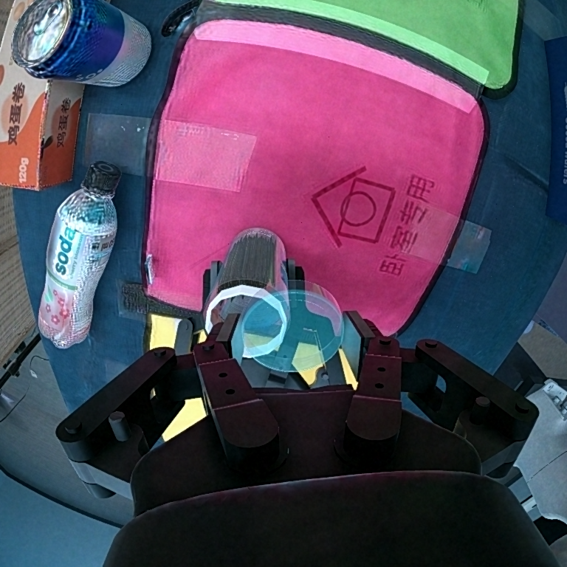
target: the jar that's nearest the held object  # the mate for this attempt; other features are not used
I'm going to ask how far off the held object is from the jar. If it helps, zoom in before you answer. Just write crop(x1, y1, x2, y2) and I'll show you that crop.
crop(140, 150, 450, 460)
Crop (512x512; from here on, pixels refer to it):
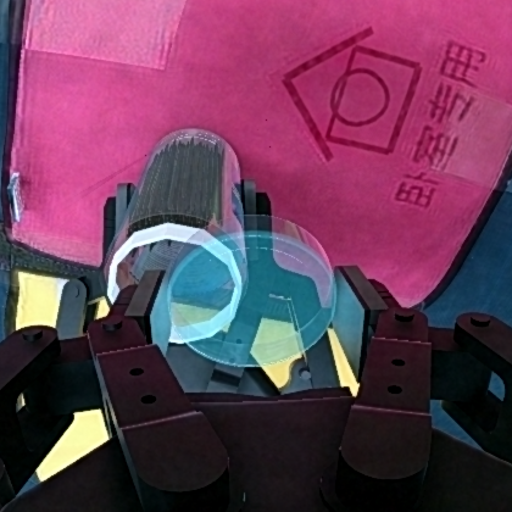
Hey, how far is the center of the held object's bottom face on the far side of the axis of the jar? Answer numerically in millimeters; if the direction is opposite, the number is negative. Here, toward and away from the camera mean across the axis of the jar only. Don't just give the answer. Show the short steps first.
Leading end at [250, 285], jar at [173, 294]
Gap along the axis ≈ 5.7 mm
Pushed straight on, it lands at [250, 276]
Its miss has a component of 22.3 px toward the camera
Scale that way ≈ 2.31 px/mm
Offset = 22.3 / 2.31 = 9.7 mm
So: -9.7
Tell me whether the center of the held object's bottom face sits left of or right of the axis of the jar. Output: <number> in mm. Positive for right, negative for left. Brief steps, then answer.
Leading end at [250, 285], jar at [173, 294]
Gap along the axis ≈ 5.7 mm
Pushed straight on, it lands at [250, 276]
Its miss has a component of 76.2 px right
Scale that way ≈ 2.87 px/mm
Offset = 76.2 / 2.87 = 26.6 mm
So: 26.6
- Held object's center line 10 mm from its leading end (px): [252, 304]
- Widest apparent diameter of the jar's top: 133 px
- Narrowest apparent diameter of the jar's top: 106 px
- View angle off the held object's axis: 36°
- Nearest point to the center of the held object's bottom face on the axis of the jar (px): [171, 303]
